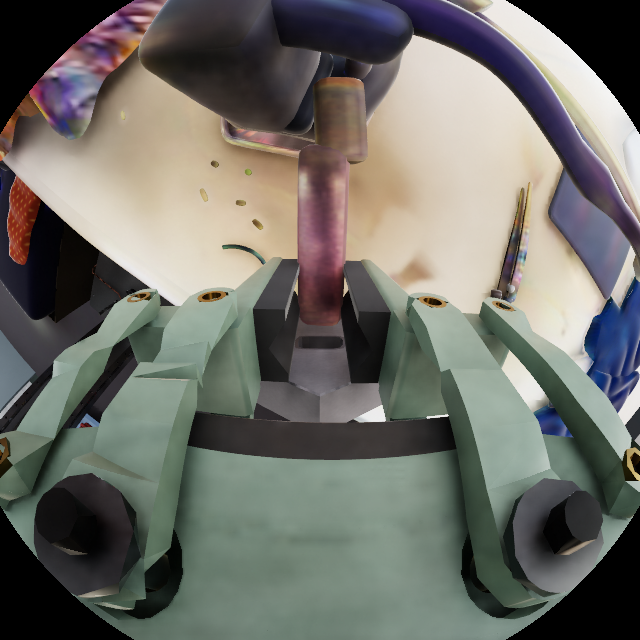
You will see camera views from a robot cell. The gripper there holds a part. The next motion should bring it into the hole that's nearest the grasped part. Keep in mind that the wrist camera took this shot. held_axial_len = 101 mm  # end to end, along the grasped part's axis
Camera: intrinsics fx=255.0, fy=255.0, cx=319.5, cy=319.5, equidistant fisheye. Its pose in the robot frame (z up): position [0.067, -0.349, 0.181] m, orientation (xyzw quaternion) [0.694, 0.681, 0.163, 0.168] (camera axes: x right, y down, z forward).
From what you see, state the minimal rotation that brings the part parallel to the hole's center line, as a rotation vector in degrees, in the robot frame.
[0, 0, 0]
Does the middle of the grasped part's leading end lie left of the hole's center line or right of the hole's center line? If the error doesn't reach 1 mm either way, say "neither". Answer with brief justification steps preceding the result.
Leading end at [321, 323], hole at [320, 342]
Gap along the axis ≈ 6.3 mm
Pushed straight in, it lands at [321, 336]
Its miss has a component of 0.7 px right
Scale that way ≈ 2.31 px/mm
Offset = 0.7 / 2.31 = 0.3 mm
Final answer: neither
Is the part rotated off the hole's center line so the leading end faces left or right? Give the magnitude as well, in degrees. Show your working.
Leading end at [321, 323]
50 mm back along its center line: [323, 202]
If it were straight, that would be at [322, 202]
The difference has a component of 1.0 px right
At about 2.74 px/mm, that's 1.0 / 2.74 = 0.4 mm
Its tail end leans asin(0.4 / 50) = 0° that way
Final answer: 0 degrees
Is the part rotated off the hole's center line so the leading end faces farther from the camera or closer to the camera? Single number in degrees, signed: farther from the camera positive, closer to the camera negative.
0
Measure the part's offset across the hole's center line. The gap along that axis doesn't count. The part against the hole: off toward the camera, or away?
away
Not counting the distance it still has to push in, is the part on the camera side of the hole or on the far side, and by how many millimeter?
On the far side, 4.9 mm.
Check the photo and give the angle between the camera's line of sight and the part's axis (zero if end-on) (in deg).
62
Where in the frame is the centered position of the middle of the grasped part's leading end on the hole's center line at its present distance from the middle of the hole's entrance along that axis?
[320, 329]
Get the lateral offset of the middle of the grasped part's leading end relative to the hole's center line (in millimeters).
4.9
